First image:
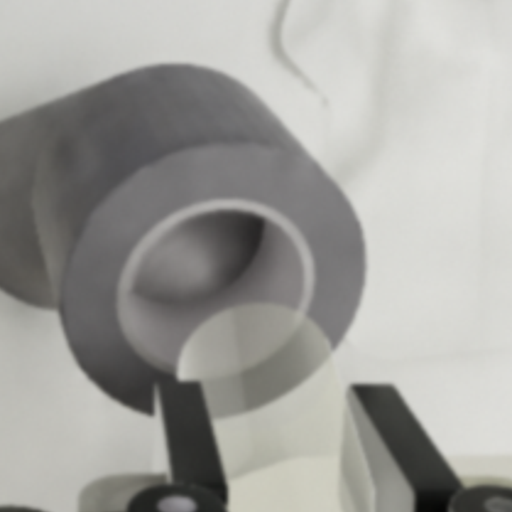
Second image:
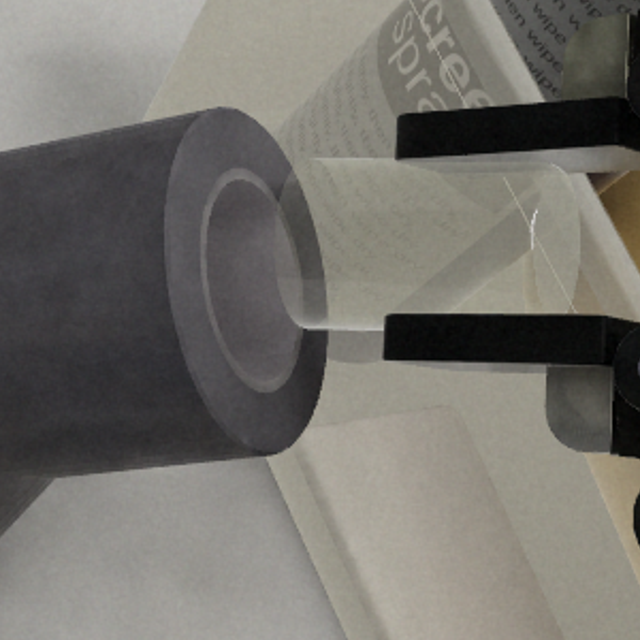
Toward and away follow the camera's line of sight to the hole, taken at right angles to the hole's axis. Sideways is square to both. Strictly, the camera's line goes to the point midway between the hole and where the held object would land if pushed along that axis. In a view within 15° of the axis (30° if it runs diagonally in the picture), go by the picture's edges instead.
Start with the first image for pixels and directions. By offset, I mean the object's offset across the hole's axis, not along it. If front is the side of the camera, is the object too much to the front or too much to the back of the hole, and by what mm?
Too much to the back, 15.2 mm.
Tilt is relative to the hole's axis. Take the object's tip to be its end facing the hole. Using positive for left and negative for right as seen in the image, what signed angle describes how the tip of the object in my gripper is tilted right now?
-9°
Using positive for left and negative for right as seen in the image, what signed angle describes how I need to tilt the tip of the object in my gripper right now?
9°
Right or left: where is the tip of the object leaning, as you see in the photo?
right
